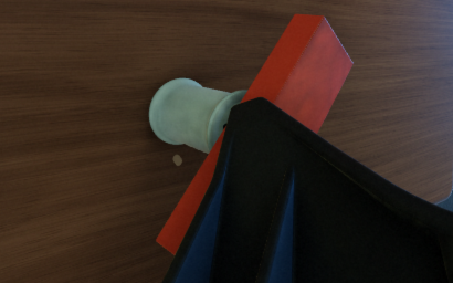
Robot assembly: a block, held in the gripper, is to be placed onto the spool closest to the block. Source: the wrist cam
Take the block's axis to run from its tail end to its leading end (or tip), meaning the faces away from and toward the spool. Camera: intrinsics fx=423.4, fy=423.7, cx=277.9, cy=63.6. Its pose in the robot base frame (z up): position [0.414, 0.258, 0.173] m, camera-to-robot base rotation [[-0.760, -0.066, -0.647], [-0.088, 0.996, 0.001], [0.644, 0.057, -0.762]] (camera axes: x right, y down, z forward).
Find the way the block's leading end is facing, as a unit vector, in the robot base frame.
[0.14, -0.07, -0.99]
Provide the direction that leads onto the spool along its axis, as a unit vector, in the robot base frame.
[0.00, 0.00, -1.00]
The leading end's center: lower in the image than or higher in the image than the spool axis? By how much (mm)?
0 mm
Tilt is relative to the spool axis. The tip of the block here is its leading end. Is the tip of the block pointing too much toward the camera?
Yes
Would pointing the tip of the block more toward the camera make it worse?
Yes
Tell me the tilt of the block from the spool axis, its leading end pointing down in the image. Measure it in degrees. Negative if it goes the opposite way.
-2
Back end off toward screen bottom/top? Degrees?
Toward screen bottom, 2°
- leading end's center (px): [254, 134]
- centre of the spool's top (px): [244, 130]
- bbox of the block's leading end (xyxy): [154, 12, 326, 267]
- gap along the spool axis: 7 mm
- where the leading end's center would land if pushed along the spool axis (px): [243, 130]
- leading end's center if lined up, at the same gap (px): [256, 134]
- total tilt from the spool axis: 9°
